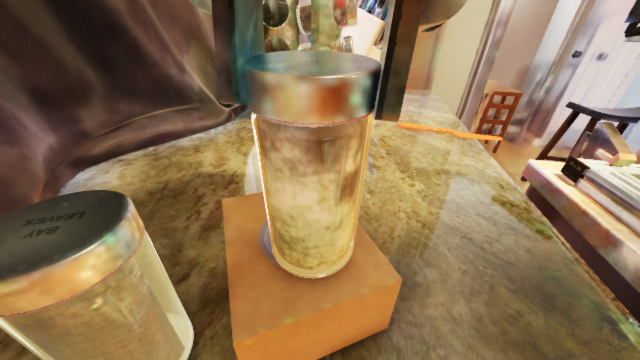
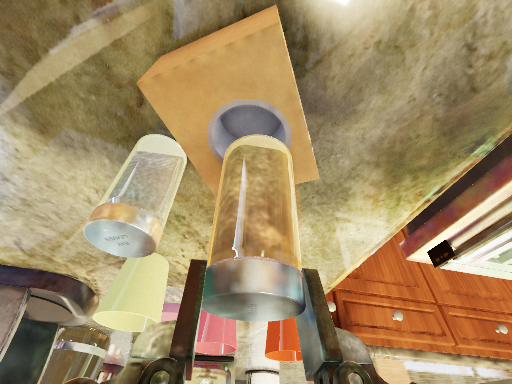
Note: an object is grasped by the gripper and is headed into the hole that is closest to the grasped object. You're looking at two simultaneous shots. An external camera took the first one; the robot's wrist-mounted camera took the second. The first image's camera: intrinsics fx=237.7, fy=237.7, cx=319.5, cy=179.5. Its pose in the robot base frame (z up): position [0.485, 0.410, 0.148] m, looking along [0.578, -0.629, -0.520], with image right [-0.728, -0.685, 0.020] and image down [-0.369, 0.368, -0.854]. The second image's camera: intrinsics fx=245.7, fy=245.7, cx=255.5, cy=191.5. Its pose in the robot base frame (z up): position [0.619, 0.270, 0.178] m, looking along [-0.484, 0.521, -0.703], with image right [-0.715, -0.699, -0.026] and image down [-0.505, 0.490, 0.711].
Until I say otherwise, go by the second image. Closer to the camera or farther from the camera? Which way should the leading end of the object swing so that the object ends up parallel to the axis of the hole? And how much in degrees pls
Farther, 5°

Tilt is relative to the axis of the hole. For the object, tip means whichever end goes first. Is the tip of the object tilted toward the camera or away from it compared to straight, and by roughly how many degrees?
Toward the camera, 5°

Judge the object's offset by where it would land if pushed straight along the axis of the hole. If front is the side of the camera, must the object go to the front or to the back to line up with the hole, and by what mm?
To the front, 12.4 mm.

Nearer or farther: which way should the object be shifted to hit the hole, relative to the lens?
Nearer

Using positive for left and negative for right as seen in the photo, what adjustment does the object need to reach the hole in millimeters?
+6.5 mm

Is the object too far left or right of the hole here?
right
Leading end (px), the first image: (313, 243)
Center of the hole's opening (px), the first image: (303, 232)
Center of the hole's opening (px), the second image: (249, 139)
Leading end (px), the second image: (258, 159)
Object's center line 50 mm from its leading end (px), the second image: (255, 224)
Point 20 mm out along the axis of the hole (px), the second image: (247, 159)
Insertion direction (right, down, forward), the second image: [0.03, -0.71, 0.70]
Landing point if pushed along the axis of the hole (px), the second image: (258, 156)
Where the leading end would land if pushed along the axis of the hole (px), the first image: (312, 248)
